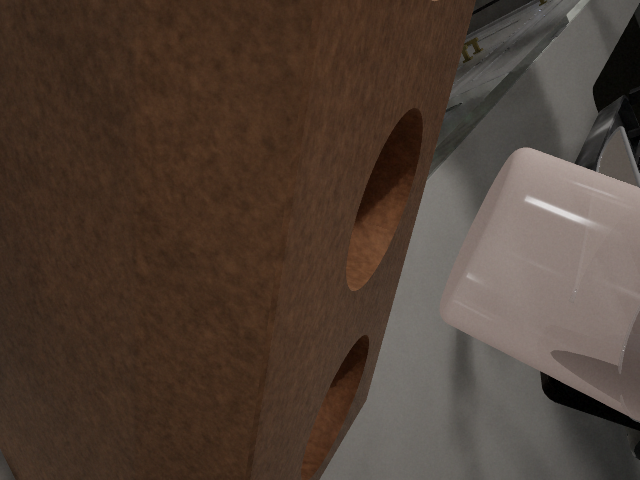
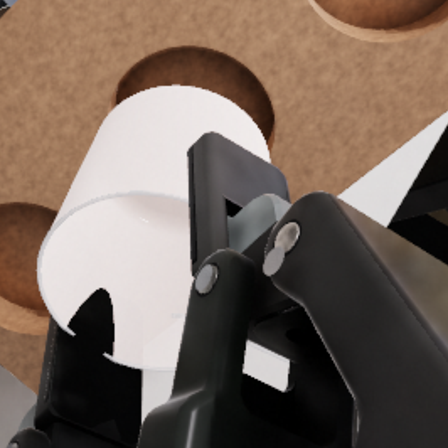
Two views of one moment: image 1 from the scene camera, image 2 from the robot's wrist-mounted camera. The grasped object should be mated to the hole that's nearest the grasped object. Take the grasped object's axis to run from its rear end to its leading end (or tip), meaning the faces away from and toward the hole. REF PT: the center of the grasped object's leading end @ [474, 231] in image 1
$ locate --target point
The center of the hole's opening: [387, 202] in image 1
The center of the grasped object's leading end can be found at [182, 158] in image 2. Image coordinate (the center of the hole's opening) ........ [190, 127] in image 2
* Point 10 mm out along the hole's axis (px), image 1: [425, 215]
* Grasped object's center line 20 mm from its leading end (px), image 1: [557, 267]
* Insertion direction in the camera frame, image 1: [-0.89, -0.34, 0.31]
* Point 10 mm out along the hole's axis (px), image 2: [187, 141]
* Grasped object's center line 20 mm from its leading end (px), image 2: [171, 205]
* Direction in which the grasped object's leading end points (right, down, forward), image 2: [0.12, -0.53, 0.84]
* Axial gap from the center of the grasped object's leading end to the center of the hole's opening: 0.0220 m
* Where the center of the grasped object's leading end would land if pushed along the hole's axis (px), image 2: [190, 126]
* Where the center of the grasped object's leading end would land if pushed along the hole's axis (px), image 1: [387, 201]

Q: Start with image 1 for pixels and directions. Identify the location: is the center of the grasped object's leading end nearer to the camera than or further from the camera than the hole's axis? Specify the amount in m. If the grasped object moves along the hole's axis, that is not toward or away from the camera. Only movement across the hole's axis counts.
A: 0.0004 m nearer

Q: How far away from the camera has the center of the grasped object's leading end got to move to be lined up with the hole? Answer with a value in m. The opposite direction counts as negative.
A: 0.0004

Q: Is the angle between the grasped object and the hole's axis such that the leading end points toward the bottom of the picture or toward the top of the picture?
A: Up

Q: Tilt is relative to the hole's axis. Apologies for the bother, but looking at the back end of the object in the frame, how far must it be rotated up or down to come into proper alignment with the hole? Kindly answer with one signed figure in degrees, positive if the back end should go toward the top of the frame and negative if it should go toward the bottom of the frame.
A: +5°

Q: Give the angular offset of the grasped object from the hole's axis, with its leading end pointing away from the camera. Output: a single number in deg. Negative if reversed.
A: -8

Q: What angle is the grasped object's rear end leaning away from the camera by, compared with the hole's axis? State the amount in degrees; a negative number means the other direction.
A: 8

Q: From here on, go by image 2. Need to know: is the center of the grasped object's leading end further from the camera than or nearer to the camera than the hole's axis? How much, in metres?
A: 0.0004 m nearer
